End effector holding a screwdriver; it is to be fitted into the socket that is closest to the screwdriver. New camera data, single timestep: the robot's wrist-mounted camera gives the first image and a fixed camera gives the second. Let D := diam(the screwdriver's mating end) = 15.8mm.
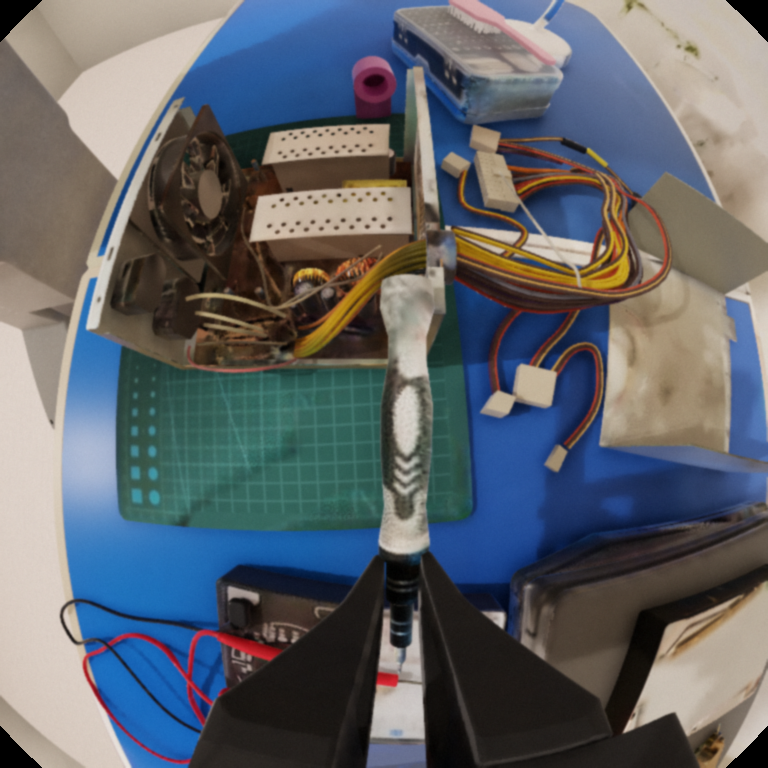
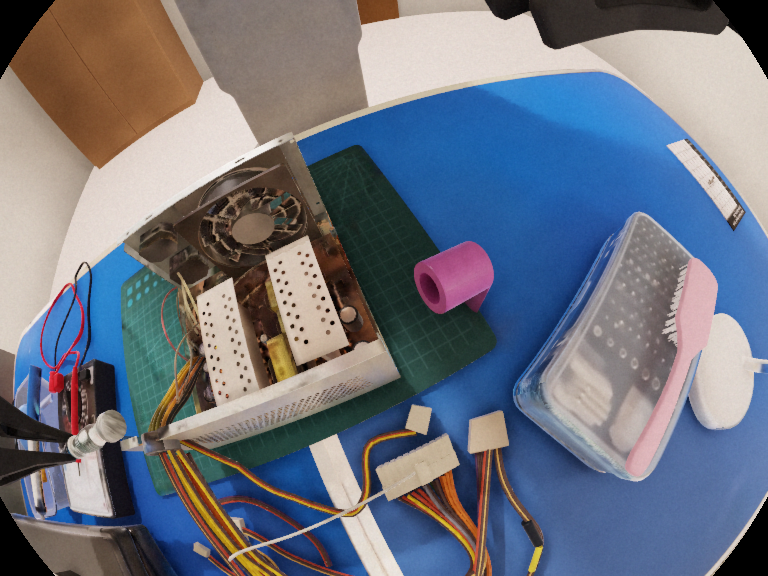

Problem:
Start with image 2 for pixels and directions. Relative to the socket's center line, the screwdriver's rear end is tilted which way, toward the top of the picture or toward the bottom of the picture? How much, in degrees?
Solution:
2° down
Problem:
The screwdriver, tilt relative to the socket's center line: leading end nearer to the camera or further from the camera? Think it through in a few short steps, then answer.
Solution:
If it were straight, the screwdriver would be seen about 130° from end-on
It's seen about 154° from end-on
Its rear end leans 154 - 130 = 24° further from the camera, so its leading end points nearer to the camera
Answer: Nearer
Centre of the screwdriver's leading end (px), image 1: (407, 280)
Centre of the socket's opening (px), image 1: (375, 85)
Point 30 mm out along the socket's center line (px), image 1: (379, 100)
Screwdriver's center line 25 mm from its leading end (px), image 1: (406, 364)
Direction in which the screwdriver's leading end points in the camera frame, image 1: [0.01, -1.00, -0.02]
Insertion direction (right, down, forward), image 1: [-0.10, -0.92, 0.38]
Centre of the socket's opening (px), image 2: (429, 288)
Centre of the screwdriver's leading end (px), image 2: (114, 424)
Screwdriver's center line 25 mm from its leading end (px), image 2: (100, 433)
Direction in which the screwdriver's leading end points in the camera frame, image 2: [0.87, -0.47, -0.11]
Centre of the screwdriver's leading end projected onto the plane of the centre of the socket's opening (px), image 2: (425, 280)
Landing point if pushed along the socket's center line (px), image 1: (368, 83)
